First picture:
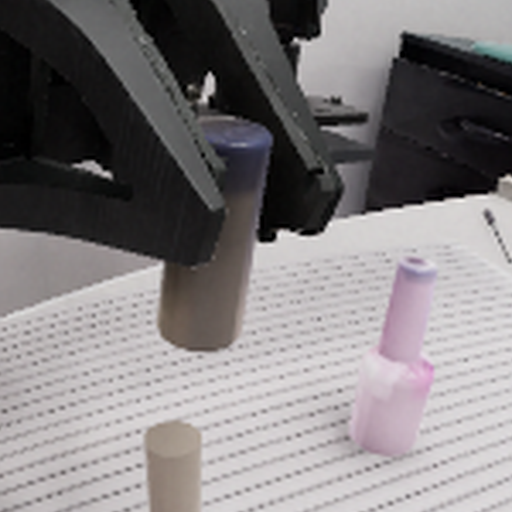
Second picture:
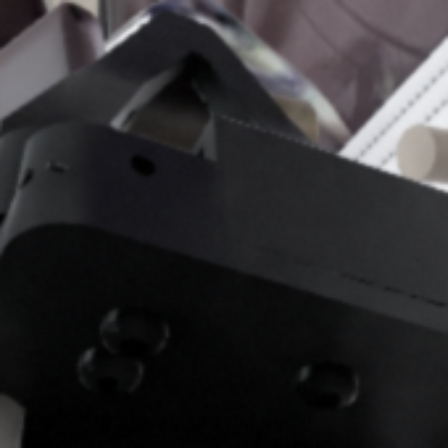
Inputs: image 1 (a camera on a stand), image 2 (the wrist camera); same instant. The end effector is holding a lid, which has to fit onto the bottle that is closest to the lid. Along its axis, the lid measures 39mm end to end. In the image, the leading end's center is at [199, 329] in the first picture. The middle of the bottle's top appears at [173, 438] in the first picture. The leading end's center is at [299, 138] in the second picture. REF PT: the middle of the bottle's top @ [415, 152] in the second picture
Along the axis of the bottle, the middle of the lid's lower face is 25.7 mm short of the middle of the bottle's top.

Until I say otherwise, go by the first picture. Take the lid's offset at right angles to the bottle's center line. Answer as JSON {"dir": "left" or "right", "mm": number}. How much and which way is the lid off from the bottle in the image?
{"dir": "right", "mm": 4.7}
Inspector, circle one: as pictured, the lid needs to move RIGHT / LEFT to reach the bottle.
Left
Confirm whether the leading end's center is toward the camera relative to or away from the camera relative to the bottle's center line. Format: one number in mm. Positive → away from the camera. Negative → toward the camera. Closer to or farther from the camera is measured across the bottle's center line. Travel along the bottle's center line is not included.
-1.0
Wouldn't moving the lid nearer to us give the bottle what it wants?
No
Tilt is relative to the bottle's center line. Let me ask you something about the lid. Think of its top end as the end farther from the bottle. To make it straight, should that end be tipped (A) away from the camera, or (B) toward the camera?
A
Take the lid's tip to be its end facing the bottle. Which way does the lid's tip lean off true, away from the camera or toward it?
Away
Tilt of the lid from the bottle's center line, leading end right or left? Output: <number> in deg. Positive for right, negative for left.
-4
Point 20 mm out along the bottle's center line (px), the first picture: [172, 353]
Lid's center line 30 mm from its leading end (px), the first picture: [220, 177]
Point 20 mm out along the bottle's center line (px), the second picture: [337, 142]
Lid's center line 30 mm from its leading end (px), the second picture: [164, 108]
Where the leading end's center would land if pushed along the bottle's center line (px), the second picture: [399, 151]
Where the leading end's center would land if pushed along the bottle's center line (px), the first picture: [196, 441]
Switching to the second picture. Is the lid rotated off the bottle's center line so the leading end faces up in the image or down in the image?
Down
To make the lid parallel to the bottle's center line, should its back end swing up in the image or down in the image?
Down
